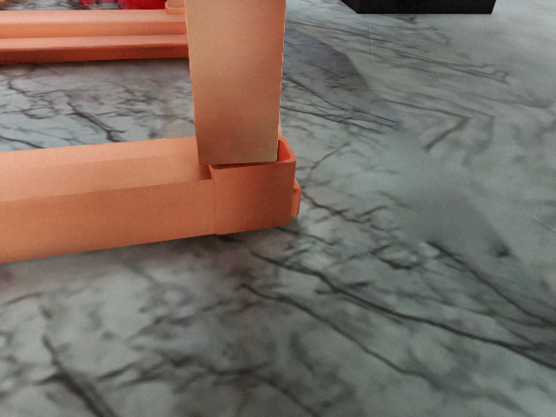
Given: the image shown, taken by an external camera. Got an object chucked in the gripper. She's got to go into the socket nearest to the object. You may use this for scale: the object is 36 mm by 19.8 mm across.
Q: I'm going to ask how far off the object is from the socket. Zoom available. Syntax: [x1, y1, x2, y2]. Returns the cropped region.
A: [120, 0, 370, 250]
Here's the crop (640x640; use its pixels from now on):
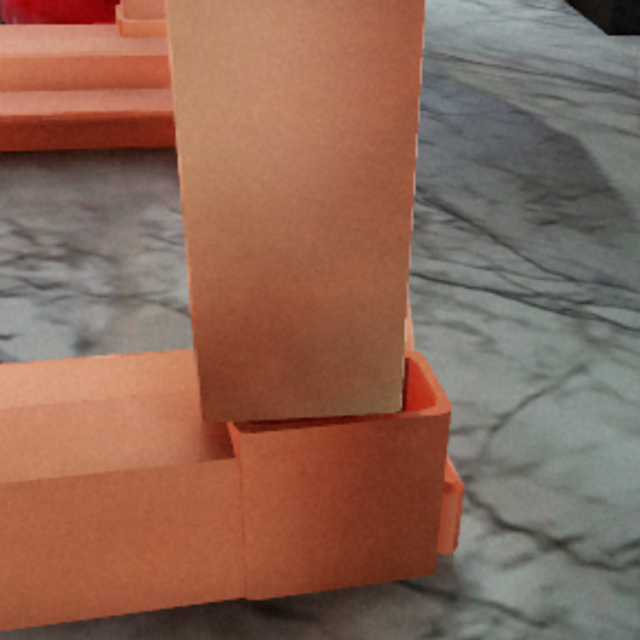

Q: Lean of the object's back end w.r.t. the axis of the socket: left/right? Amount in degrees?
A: Left, 1°

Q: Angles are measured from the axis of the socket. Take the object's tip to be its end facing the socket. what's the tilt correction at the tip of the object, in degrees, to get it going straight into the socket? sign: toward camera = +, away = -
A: +2°

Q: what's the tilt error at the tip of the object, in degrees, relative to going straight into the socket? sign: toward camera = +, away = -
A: -2°

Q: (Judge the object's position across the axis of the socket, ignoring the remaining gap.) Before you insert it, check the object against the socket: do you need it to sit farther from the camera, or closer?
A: Farther

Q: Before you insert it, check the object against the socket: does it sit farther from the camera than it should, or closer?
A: Closer

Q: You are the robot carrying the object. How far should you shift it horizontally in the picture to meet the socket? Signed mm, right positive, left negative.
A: +7 mm

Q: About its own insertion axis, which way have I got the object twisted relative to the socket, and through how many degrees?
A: Clockwise, through 6 degrees.

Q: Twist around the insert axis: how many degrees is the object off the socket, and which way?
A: 6°, clockwise

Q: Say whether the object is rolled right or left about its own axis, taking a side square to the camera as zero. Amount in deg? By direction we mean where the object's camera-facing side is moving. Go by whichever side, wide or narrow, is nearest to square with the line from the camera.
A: Right, 5°

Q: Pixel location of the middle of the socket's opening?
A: [334, 389]

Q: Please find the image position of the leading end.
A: [297, 387]

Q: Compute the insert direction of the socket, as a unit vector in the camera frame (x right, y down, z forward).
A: [-0.06, 0.78, 0.62]

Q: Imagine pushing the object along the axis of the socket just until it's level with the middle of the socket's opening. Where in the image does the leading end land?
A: [297, 398]
